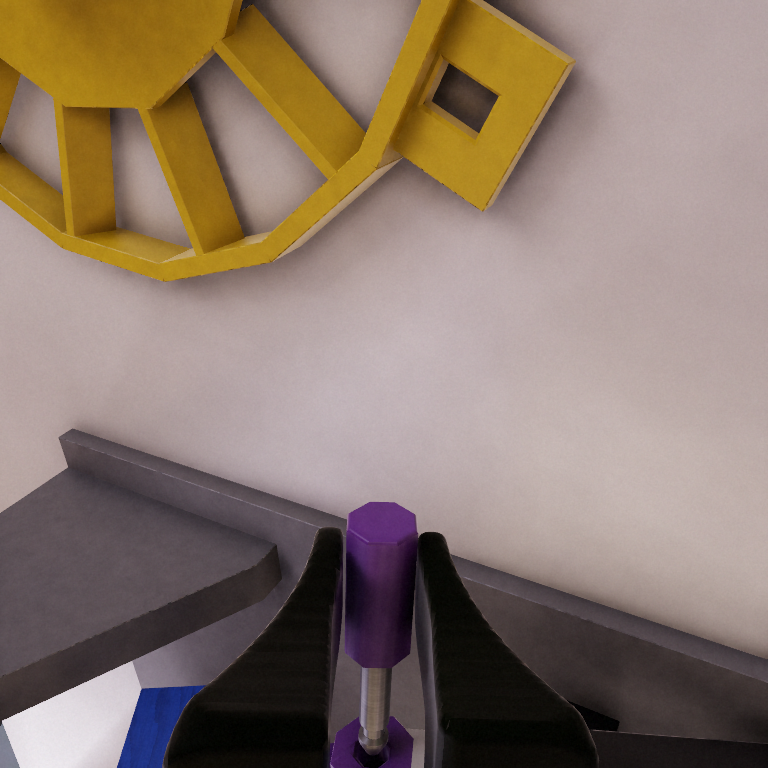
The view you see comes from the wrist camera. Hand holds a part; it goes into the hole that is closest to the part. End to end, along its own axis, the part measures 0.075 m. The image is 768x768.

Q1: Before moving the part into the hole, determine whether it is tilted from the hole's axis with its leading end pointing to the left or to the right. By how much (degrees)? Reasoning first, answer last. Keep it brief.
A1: Leading end at (372, 749)
50 mm back along its center line: (378, 606)
If it were straight, that would be at (359, 614)
The difference has a component of 20.5 px to the right
At about 4.19 px/mm, that's 20.5 / 4.19 = 4.9 mm
Its rear end leans asin(4.9 / 50) = 6° that way, so its leading end points to the left
Answer: Left, 6 degrees

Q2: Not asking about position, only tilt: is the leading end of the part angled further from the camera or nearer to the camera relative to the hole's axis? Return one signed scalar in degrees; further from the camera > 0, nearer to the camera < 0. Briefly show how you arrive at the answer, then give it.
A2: Leading end at (372, 749)
50 mm back along its center line: (378, 606)
If it were straight, that would be at (359, 614)
The difference has a component of 6.6 px further from the camera
At about 3.13 px/mm, that's 6.6 / 3.13 = 2.1 mm
Its rear end leans asin(2.1 / 50) = 2° that way, so its leading end points nearer to the camera
Answer: -2
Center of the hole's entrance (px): (372, 751)
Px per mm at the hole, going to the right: 3.7
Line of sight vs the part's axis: 38 degrees
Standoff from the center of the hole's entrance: 1.1 mm
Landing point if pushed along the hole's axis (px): (373, 751)
